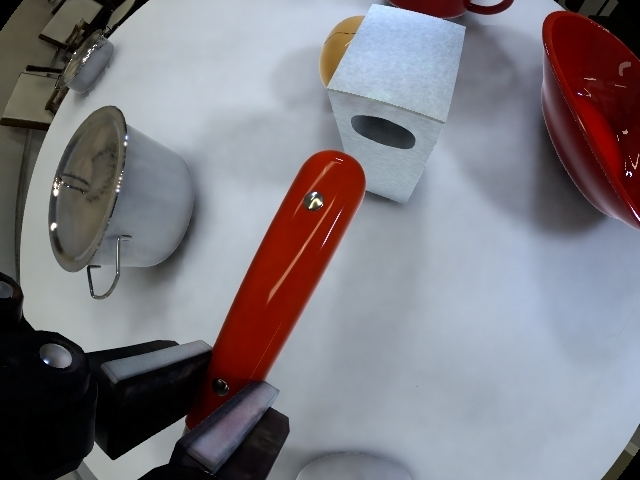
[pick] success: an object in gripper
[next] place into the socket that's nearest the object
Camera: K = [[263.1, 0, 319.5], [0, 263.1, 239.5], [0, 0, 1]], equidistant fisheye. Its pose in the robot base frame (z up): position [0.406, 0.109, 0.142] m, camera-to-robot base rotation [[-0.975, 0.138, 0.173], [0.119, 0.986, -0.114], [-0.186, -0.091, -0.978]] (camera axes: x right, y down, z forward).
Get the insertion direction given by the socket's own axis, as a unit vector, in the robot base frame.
[-0.49, -0.87, 0.00]
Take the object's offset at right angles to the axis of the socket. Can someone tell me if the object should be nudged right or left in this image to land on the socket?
It should be nudged right.
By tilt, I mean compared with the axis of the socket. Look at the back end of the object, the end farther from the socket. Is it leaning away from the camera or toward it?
Toward it
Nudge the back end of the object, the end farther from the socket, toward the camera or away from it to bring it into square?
Away from it
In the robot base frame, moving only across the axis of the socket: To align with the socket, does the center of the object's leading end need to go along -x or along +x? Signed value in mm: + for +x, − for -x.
-5.5
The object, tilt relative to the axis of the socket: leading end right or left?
right
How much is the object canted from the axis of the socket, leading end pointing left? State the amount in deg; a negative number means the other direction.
-5
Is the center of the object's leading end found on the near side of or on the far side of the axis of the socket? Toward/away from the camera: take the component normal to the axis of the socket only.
near side
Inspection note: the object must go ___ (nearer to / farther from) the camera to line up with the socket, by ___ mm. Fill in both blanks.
Farther from, 3.1 mm
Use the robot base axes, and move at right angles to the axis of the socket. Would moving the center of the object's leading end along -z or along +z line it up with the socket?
-z
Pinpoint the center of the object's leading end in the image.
(346, 157)
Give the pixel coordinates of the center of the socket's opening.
(382, 132)
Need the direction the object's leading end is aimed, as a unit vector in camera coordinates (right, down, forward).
[0.45, -0.88, 0.12]
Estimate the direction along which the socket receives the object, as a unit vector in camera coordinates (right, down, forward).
[0.38, -0.93, 0.01]
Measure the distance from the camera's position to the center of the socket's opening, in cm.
8.0 cm
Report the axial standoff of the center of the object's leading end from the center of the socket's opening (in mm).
12.8
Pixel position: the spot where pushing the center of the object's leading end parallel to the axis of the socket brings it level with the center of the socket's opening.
(361, 119)
